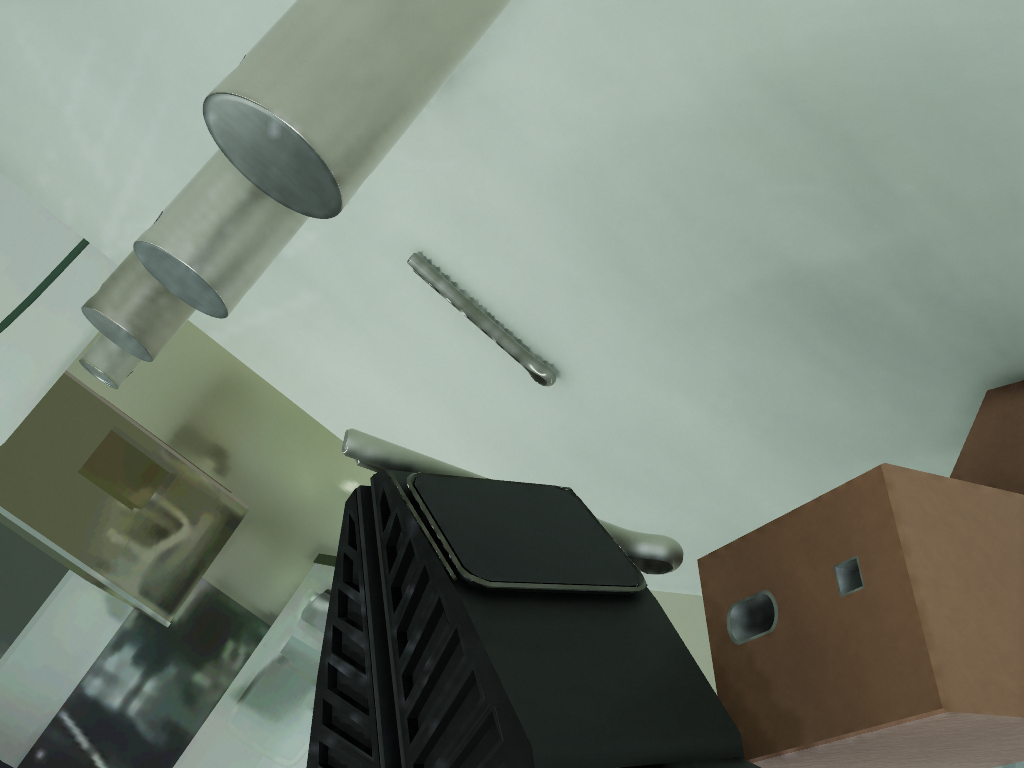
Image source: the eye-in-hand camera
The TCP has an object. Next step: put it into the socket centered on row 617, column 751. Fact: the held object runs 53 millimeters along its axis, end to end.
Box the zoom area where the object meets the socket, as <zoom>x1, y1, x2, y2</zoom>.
<zoom>590, 450, 870, 730</zoom>
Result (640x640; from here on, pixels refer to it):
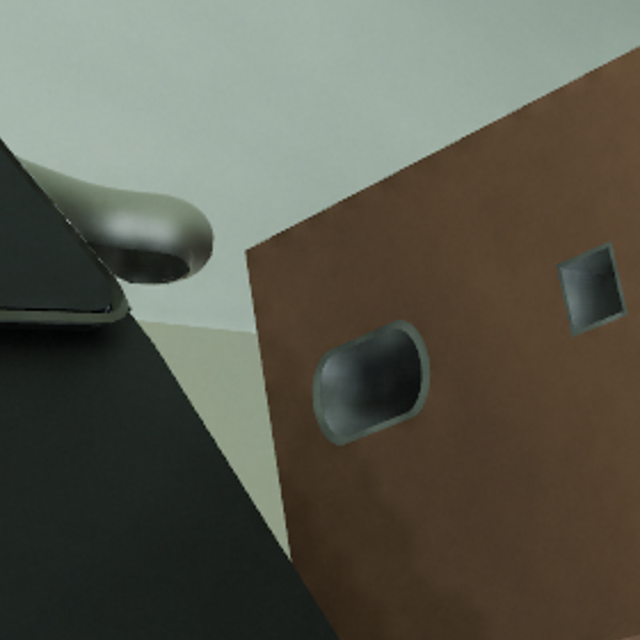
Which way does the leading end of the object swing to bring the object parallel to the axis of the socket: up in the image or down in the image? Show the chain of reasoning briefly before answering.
Leading end at (199, 256)
10 mm back along its center line: (73, 211)
If it were straight, that would be at (69, 237)
The difference has a component of 26.2 px up in the image
At about 16.37 px/mm, that's 26.2 / 16.37 = 1.6 mm
Its tail end leans asin(1.6 / 10) = 9° that way, so its leading end points down in the image
Answer: up
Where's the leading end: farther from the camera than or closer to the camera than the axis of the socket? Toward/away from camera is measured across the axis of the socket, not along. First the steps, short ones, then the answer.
Leading end at (199, 256), socket at (369, 383)
Gap along the axis ≈ 5.7 mm
Pushed straight in, it lands at (269, 267)
Its miss has a component of 110.2 px farther from the camera
Scale that way ≈ 10.61 px/mm
Offset = 110.2 / 10.61 = 10.4 mm
Answer: farther
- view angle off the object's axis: 54°
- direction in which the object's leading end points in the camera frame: [0.85, 0.35, 0.40]
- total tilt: 9°
